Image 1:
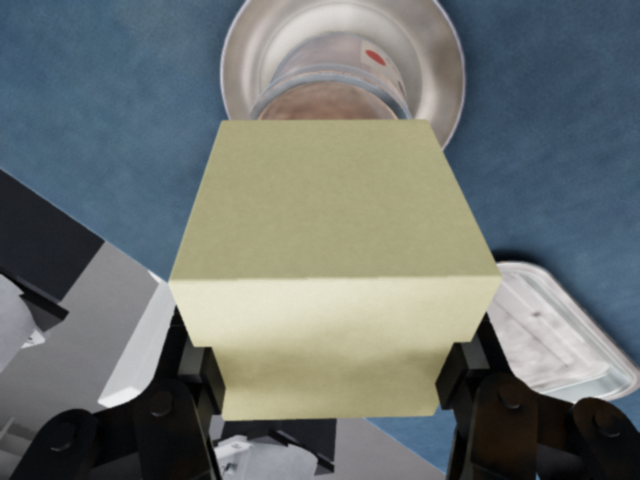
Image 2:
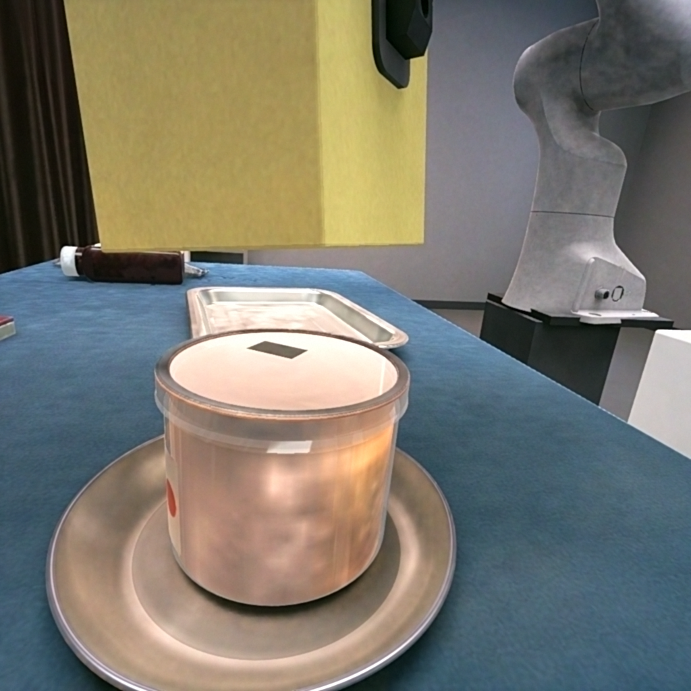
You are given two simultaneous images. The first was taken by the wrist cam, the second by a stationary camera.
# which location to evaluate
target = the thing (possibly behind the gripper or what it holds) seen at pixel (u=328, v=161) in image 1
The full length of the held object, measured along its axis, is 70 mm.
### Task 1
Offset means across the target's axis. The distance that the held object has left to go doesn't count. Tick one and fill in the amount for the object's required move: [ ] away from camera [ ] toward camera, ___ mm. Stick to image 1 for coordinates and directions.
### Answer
Away from camera, 4.6 mm
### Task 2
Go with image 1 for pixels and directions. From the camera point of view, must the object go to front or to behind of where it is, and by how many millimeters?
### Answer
To behind, 4.6 mm
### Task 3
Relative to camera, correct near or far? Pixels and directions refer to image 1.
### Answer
Far
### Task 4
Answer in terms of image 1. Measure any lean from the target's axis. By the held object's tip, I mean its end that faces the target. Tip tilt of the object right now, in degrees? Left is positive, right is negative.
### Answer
+7°
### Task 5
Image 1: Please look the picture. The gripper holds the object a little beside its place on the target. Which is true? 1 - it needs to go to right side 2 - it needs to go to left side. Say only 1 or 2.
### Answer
2
